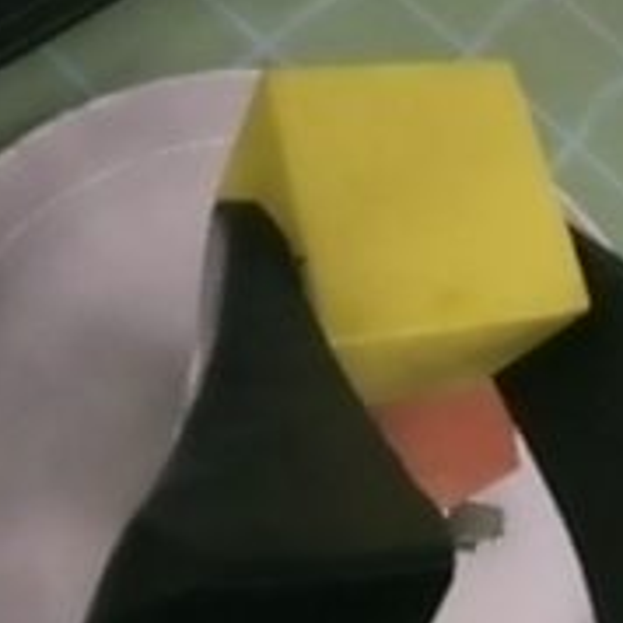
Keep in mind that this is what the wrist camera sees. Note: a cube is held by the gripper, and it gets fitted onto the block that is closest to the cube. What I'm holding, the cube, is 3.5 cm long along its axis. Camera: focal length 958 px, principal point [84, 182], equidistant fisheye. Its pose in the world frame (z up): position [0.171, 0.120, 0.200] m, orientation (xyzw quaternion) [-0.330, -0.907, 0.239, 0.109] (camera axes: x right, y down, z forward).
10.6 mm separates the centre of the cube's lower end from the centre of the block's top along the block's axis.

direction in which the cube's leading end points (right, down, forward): [-0.05, 0.45, 0.89]

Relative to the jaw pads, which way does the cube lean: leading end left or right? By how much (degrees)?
0°

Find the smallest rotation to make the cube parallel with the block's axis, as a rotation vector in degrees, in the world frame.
[3, -2, 0]
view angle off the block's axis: 28°

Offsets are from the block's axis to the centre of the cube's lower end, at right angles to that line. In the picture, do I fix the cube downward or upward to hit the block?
Fix it downward in the picture.

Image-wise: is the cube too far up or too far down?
Too far up
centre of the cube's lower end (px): [344, 292]
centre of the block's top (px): [406, 369]

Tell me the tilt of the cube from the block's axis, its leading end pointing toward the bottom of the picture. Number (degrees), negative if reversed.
-3
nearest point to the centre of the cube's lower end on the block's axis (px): [430, 344]
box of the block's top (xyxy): [283, 264, 525, 488]
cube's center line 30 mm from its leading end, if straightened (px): [413, 189]

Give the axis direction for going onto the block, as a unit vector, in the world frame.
[0.00, 0.00, -1.00]

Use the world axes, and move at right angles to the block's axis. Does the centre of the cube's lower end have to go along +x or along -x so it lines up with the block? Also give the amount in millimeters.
-x, 3.9 mm

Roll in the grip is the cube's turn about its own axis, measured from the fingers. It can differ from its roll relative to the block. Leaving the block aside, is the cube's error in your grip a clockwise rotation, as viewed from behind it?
No

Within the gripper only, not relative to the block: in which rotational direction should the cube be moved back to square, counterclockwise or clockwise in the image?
Clockwise
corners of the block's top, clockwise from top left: [283, 268], [486, 264], [525, 469], [308, 488]

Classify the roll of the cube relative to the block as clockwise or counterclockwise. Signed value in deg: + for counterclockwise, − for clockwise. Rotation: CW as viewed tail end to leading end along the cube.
5

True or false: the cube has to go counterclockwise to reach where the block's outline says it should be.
False.
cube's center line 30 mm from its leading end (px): [417, 202]
